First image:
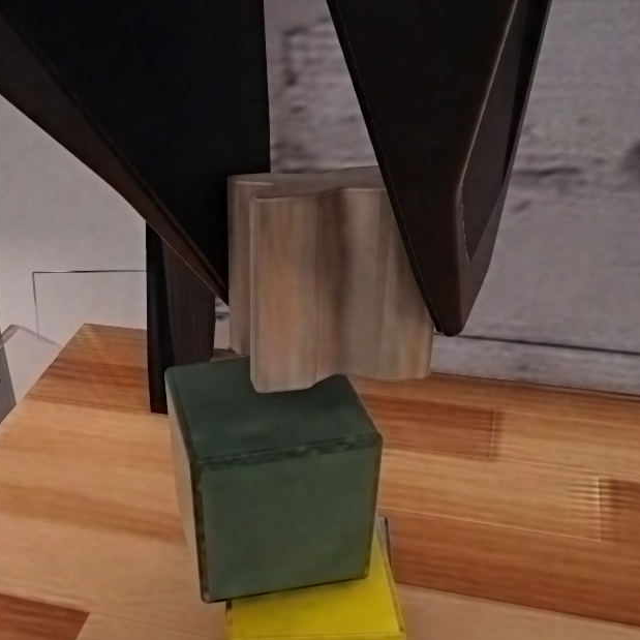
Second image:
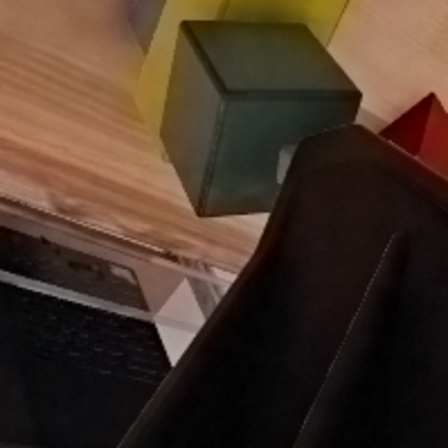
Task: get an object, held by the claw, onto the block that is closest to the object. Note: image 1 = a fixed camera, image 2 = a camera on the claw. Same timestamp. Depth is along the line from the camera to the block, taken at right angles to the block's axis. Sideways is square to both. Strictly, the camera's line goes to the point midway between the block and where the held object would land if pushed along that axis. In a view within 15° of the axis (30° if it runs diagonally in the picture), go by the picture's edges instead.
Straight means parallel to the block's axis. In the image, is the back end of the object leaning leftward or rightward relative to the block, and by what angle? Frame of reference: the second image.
Rightward, 10°
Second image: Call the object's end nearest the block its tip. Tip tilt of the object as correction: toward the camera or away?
As correction, the tip should be tilted 8° toward the camera.
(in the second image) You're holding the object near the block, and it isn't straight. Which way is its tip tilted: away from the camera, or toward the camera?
away
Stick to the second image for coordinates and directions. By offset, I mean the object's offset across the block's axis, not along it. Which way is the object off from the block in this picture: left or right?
right
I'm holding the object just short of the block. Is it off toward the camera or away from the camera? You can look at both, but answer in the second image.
It's off away from the camera.
